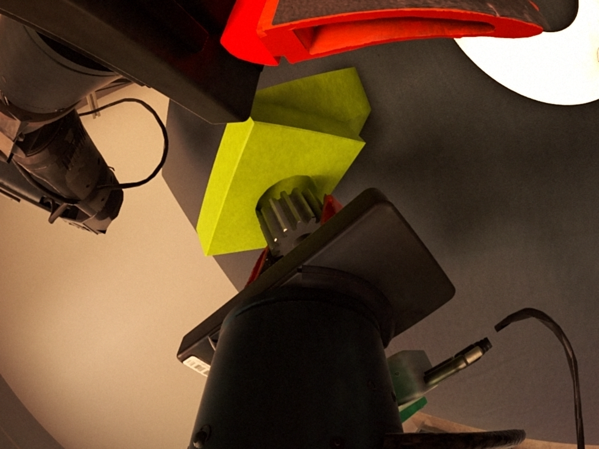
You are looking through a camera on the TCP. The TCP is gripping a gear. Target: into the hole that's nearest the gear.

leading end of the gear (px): (288, 211)
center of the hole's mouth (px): (287, 200)
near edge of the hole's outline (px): (276, 182)
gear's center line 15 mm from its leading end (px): (297, 228)
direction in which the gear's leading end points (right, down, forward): [-0.39, -0.73, 0.56]
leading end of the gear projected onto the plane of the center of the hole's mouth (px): (283, 202)
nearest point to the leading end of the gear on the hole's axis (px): (292, 209)
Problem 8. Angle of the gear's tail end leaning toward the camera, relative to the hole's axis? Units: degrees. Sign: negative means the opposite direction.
6
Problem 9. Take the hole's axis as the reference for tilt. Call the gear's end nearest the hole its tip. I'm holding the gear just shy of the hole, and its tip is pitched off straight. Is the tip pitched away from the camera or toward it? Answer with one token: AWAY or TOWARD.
AWAY
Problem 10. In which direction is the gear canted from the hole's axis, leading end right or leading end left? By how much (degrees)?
right, 2°
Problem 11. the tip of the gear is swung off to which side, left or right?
right
